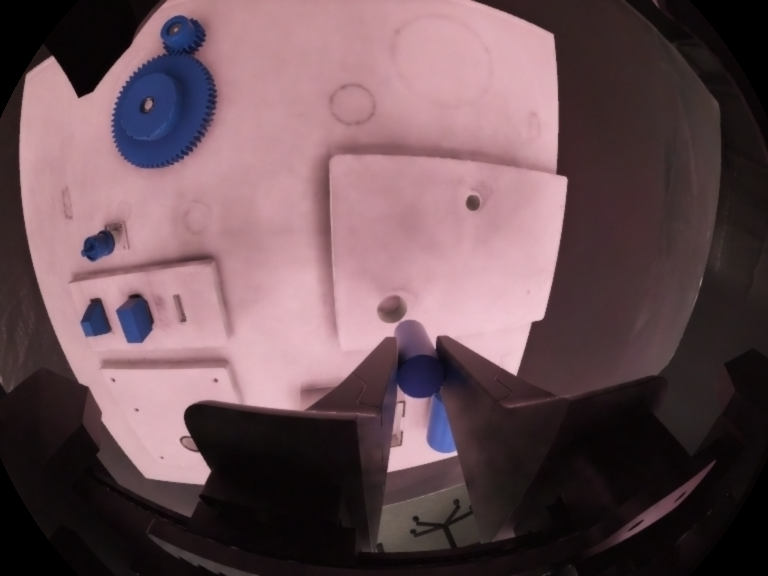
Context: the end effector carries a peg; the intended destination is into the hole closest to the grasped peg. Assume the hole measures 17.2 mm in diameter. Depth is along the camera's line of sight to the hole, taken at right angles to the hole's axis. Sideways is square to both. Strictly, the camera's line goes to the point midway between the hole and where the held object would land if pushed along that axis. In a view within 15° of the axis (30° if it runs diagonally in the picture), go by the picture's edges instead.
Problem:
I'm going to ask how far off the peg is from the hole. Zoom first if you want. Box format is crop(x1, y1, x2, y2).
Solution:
crop(300, 230, 510, 440)
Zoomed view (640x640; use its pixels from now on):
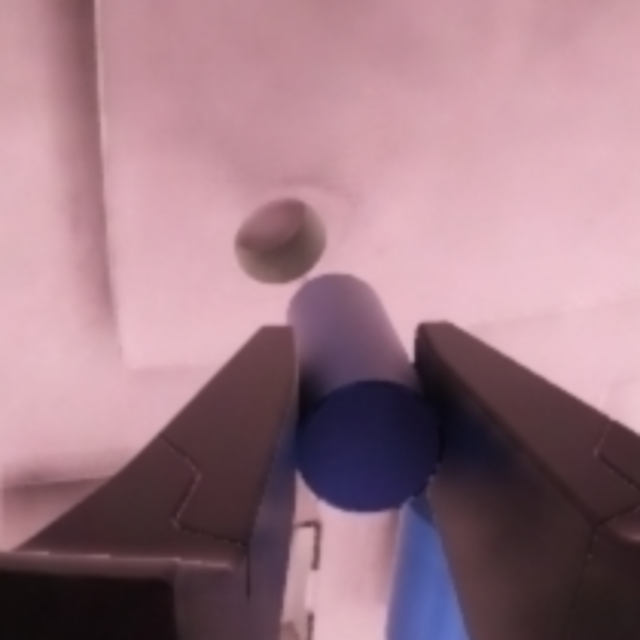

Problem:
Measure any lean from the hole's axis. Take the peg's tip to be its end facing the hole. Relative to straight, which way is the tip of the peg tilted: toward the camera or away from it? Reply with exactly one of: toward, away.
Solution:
away

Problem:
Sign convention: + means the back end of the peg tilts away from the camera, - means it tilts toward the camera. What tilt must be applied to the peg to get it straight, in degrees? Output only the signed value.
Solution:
+21

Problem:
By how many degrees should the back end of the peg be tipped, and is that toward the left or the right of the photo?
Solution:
5°, toward the right.

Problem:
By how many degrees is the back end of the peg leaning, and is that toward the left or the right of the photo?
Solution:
5°, toward the left.

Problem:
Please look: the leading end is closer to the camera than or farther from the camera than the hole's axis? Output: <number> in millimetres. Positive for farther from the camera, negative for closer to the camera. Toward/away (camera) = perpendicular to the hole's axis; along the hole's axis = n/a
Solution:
+3.1

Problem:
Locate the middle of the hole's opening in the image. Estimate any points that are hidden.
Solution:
[281, 242]

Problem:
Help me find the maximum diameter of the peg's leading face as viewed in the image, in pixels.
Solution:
100 px

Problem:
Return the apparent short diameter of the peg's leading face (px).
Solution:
94 px

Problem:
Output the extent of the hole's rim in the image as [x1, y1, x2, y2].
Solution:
[235, 199, 326, 284]

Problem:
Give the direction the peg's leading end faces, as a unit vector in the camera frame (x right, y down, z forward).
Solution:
[0.01, -0.12, 0.99]

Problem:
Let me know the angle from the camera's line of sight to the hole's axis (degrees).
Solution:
31°

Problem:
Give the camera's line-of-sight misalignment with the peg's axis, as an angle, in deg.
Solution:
17°

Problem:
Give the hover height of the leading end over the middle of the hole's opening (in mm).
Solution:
24.2 mm

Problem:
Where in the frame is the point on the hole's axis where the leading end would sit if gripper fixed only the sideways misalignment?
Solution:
[321, 310]

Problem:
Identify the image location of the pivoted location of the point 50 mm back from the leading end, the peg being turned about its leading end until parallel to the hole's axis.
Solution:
[467, 537]

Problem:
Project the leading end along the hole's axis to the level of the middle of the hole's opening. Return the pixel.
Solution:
[293, 252]
